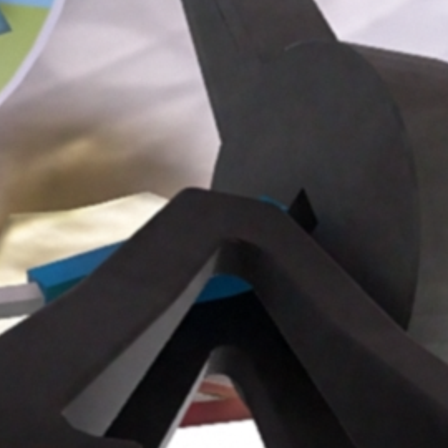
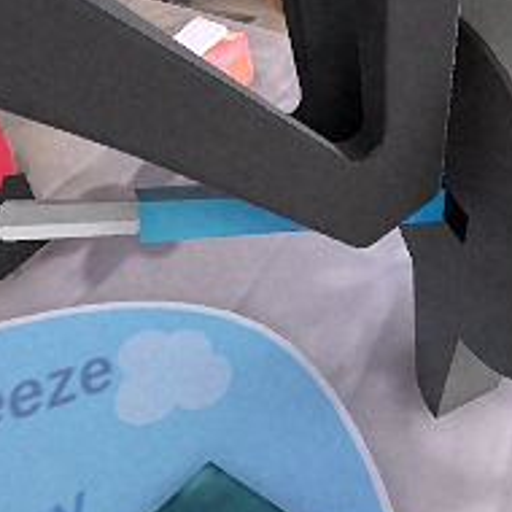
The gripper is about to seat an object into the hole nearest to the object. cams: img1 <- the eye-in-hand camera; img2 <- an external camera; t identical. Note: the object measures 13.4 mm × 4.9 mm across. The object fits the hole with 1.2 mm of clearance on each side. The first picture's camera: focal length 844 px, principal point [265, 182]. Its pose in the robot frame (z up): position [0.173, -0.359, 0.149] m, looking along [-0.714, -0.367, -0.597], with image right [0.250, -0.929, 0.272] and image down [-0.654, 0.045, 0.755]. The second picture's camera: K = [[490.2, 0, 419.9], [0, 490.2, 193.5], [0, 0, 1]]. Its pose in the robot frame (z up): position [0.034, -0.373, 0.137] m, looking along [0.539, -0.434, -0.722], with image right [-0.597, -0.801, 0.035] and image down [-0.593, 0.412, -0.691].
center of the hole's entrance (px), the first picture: [288, 237]
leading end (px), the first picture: [275, 240]
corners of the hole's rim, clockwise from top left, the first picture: [303, 186], [318, 223], [273, 286], [261, 249]
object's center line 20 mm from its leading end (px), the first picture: [169, 266]
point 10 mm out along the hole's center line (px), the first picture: [231, 234]
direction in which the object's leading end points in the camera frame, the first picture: [0.74, -0.13, 0.67]
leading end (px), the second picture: [421, 193]
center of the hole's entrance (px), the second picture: [441, 199]
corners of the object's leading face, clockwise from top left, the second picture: [402, 170], [445, 189], [442, 220], [400, 197]
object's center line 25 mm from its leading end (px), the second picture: [262, 204]
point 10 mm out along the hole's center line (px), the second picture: [386, 218]
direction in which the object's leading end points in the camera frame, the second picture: [0.86, -0.06, 0.50]
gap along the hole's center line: 3 mm
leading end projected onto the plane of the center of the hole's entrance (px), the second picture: [439, 187]
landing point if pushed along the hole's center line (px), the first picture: [294, 241]
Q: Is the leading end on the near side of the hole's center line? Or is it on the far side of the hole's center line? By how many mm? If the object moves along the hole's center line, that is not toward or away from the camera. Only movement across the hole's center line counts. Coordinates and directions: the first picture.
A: 2 mm to the near side
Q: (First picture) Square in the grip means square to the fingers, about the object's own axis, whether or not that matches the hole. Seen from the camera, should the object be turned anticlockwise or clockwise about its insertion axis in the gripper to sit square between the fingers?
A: Clockwise
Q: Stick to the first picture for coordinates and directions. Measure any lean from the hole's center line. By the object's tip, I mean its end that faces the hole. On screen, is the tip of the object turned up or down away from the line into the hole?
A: up
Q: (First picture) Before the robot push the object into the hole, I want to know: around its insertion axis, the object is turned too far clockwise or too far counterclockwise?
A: Too far counterclockwise
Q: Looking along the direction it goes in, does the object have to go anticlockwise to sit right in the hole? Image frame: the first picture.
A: No
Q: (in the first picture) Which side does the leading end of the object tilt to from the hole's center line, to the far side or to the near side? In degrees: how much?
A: 13 degrees to the far side
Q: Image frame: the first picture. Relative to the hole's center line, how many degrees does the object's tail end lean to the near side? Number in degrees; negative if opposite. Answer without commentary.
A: 13
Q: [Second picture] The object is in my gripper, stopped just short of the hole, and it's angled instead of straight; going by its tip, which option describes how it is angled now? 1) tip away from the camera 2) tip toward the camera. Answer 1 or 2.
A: 1
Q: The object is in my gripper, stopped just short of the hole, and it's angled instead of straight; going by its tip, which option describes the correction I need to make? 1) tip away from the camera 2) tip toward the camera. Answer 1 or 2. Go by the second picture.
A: 2
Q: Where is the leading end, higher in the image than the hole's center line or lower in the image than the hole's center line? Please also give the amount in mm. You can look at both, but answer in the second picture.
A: 2 mm higher
